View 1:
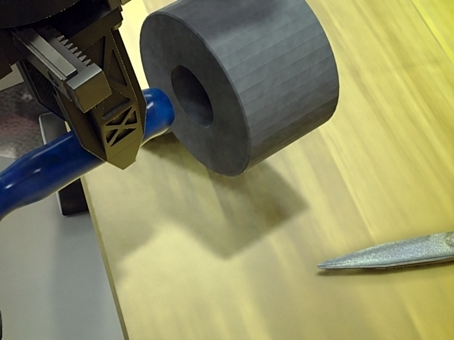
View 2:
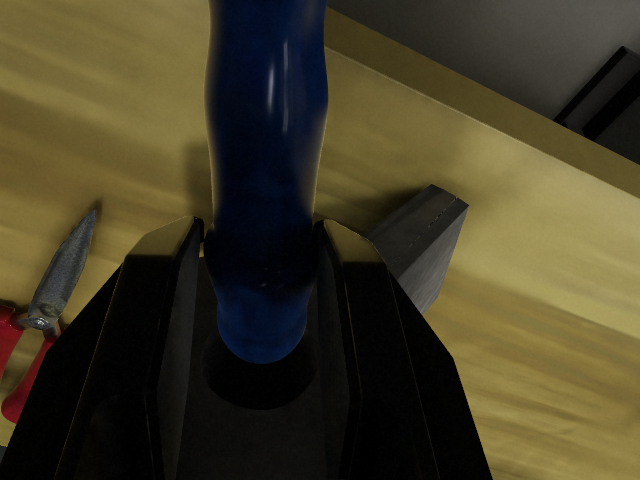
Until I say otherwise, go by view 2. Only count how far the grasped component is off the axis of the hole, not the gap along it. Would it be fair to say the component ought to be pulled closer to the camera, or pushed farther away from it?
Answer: pushed
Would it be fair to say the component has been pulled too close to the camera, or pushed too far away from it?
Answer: pulled
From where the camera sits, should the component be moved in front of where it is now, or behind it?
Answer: behind
